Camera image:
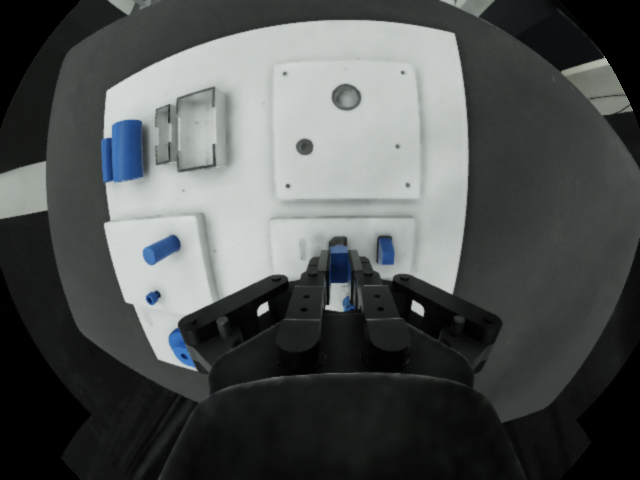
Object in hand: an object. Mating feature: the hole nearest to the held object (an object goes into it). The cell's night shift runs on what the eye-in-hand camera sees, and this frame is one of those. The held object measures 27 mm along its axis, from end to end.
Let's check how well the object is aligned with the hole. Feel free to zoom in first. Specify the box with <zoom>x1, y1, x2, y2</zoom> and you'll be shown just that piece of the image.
<zoom>270, 210, 370, 310</zoom>
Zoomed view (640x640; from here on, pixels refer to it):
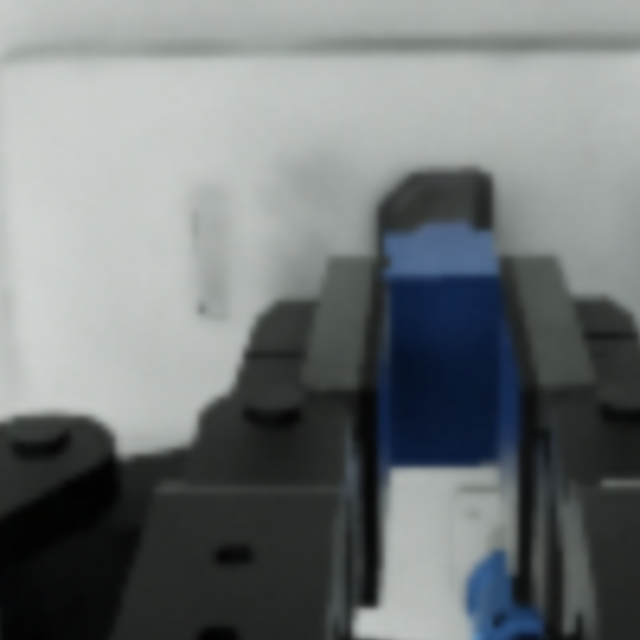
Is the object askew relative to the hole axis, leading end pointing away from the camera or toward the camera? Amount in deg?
3° away
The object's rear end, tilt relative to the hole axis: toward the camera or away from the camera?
Toward
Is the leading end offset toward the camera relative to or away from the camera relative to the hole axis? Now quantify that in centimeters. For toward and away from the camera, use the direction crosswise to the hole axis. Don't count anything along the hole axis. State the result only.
0.24 cm away
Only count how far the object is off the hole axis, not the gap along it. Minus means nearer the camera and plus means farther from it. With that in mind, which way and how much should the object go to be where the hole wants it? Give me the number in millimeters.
-2.4 mm
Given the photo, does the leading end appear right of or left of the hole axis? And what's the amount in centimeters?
0.04 cm right
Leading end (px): [438, 293]
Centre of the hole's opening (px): [435, 259]
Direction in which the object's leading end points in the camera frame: [0.06, -0.23, 0.97]
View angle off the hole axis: 19°
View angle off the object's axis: 17°
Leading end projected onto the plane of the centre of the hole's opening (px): [438, 278]
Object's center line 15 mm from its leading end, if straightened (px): [438, 341]
